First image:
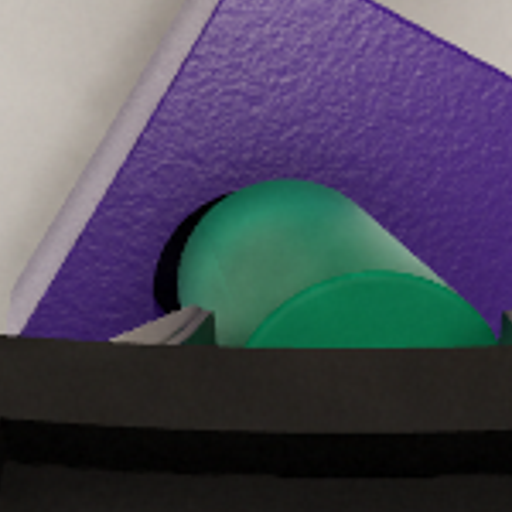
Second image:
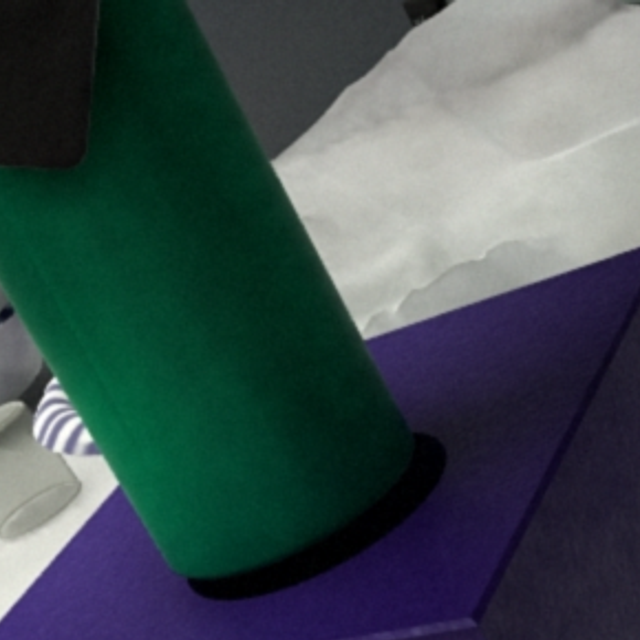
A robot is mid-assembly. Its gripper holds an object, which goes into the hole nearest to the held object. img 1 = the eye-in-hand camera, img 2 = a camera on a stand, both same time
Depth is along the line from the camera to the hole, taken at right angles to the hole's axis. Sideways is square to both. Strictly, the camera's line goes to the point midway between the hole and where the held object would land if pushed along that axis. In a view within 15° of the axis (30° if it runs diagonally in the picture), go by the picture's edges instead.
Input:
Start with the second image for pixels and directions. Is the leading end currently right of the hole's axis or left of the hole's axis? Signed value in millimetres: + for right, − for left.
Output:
-1.5
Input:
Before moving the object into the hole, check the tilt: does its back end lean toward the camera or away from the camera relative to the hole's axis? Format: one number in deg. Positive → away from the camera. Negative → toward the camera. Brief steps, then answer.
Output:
If it were straight, the object would be seen about 69° from end-on
It's seen about 70° from end-on
Its back end leans 70 - 69 = 1° away from the camera, so its leading end points toward the camera
So: 1
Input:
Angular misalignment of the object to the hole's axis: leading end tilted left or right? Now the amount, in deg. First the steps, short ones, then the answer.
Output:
Leading end at [289, 501]
30 mm back along its center line: [151, 256]
If it were straight, that would be at [149, 258]
The difference has a component of 3.5 px right
At about 10.1 px/mm, that's 3.5 / 10.1 = 0.3 mm
Its back end leans asin(0.3 / 30) = 1° that way, so its leading end points left
So: 1° left
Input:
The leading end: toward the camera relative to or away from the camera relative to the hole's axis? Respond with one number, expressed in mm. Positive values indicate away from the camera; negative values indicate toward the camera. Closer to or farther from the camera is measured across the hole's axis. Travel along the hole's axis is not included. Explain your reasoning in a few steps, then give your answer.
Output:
The second image: leading end at [289, 501], hole at [312, 513]
The first image: leading end at [283, 279], hole at [261, 290]
Let g be the gap along the axis, d the offset away from the second image's camera, and s the offset to the right in the second image
s ≈ -1.5 mm
In the second image it looks 2.2 mm out along the axis: 0.93 g + 0.37 d = 2.2
In the first image it looks 3.4 mm across the axis (right is positive): 0.94 d - 0.34 s = 3.4
Solving: g = 1.1 mm, d = 3.1 mm
So: 3.1
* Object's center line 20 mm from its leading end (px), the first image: [307, 315]
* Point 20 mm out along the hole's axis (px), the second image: [219, 351]
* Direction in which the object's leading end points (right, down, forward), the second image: [0.50, 0.81, 0.29]
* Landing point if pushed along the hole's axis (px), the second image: [294, 510]
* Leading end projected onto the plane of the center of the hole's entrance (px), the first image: [282, 277]
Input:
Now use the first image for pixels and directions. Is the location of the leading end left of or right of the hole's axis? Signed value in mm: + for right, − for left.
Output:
3.4
